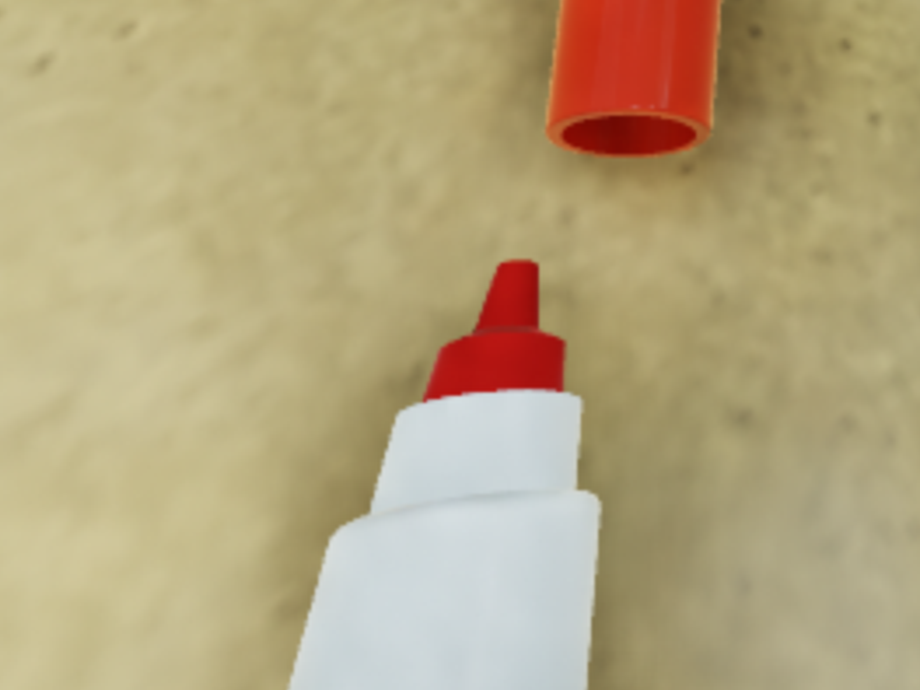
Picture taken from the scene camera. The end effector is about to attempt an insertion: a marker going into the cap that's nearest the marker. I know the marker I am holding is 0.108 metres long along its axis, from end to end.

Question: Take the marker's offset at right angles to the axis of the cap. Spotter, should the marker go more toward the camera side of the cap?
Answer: No
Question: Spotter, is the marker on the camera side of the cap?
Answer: Yes
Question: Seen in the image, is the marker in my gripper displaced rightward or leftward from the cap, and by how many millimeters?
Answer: Leftward, 8.3 mm
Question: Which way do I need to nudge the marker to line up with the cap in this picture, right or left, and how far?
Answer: Right, 8.3 mm
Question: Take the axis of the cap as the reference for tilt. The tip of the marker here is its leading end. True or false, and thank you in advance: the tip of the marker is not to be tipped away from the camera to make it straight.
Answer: True
